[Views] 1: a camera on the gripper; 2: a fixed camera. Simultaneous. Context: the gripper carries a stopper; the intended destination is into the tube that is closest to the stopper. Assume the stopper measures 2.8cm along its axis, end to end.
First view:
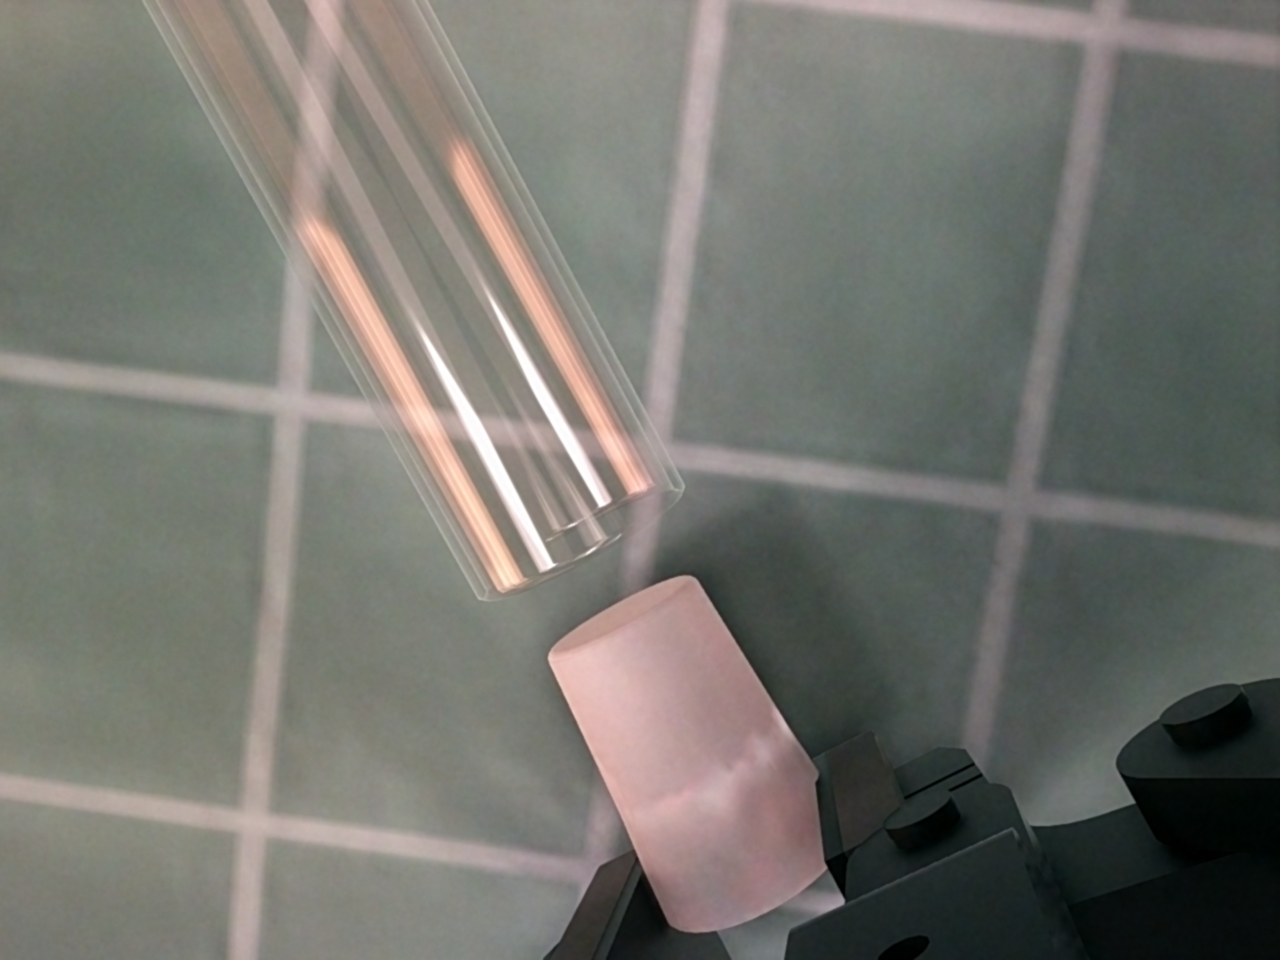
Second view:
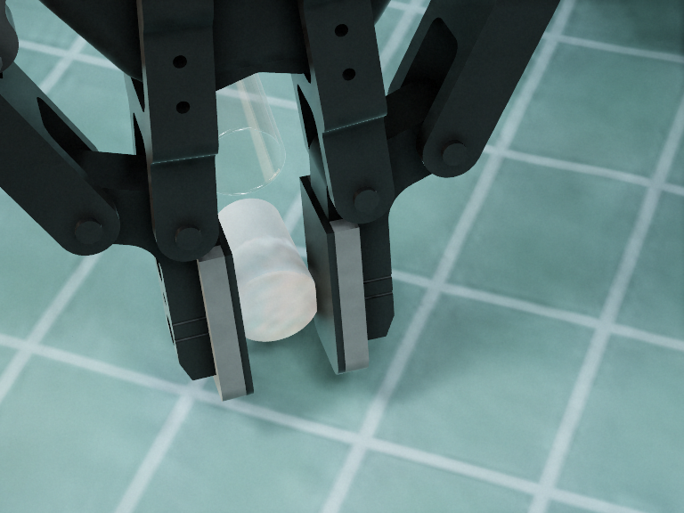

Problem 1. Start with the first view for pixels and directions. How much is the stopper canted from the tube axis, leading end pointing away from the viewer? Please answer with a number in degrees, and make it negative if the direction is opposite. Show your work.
Leading end at (619, 613)
20 mm back along its center line: (719, 797)
If it were straight, that would be at (717, 792)
The difference has a component of 5.6 px toward the viewer
At about 3.99 px/mm, that's 5.6 / 3.99 = 1.4 mm
Its back end leans asin(1.4 / 20) = 4° that way, so its leading end points away from the viewer
Answer: 4
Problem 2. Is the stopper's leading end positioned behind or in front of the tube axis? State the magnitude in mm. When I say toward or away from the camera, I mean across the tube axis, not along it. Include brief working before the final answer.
The first view: leading end at (619, 613), tube at (582, 542)
The second view: leading end at (245, 225), tube at (242, 162)
Let g be the gap along the axis, d the offset away from the first view's camera, and s the offset to the right in the first view
s ≈ -0.1 mm
In the first view it looks 7.5 mm out along the axis: 0.99 g - 0.15 d = 7.5
In the second view it looks 13.4 mm out along the axis: 0.68 g + 0.69 d + 0.25 s = 13.4
Solving: g = 9.2 mm, d = 10.4 mm
Answer: behind, 10.4 mm
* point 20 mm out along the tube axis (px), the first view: (691, 743)
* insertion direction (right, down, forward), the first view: [-0.47, -0.87, -0.12]
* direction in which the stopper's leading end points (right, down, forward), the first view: [-0.47, -0.88, -0.05]
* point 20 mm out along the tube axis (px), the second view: (262, 223)
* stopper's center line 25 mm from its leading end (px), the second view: (271, 298)
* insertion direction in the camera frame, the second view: [-0.25, -0.68, 0.69]
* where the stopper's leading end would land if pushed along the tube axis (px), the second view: (236, 198)
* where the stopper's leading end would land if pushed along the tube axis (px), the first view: (573, 528)
